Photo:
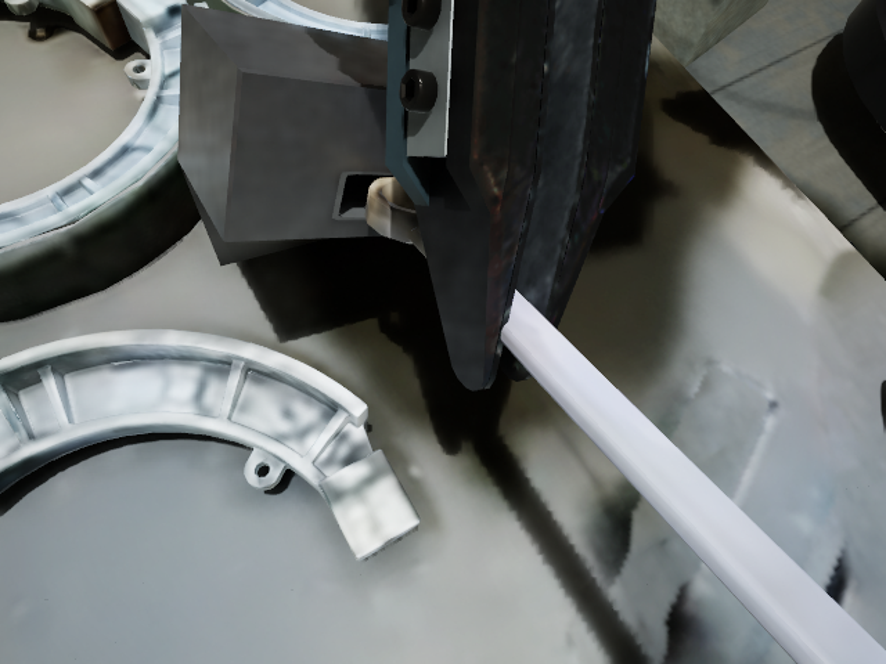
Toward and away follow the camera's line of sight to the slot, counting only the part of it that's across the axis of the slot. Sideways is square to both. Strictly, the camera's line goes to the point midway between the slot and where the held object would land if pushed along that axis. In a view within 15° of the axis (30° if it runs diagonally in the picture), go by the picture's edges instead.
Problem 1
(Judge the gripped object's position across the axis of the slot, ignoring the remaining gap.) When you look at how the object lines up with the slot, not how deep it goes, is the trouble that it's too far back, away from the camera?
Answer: No
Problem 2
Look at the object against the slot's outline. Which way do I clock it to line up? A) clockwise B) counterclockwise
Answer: A
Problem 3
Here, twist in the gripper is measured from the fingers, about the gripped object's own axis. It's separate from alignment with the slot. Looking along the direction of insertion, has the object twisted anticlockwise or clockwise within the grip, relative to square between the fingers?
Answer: anticlockwise
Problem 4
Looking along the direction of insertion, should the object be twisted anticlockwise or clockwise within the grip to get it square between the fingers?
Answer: clockwise
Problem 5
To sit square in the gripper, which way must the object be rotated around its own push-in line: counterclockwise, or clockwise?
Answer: It must be rotated clockwise, by 4 degrees.
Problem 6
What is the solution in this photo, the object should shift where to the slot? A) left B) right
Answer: A
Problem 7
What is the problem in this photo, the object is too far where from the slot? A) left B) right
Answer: B
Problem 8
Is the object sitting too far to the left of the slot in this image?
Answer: No
